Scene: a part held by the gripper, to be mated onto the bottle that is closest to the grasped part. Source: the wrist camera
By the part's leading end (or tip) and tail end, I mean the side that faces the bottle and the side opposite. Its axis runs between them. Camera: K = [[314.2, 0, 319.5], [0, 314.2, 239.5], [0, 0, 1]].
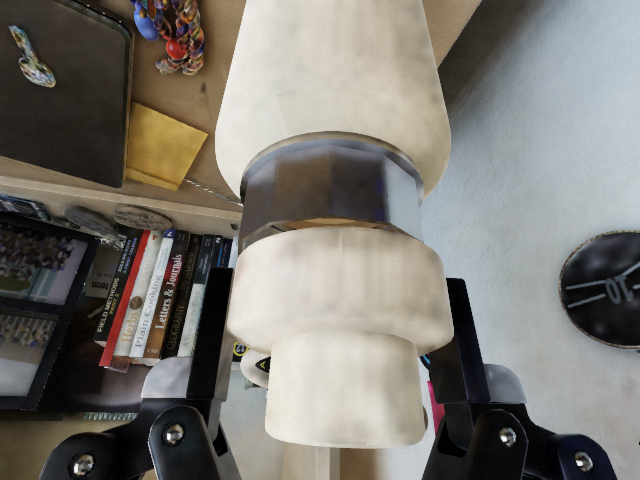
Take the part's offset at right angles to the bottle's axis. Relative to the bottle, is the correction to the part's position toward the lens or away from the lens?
Toward the lens

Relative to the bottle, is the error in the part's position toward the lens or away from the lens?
Away from the lens

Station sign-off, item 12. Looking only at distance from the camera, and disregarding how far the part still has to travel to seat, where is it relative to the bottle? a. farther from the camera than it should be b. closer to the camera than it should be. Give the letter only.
a

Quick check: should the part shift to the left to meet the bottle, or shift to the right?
It should shift to the left.
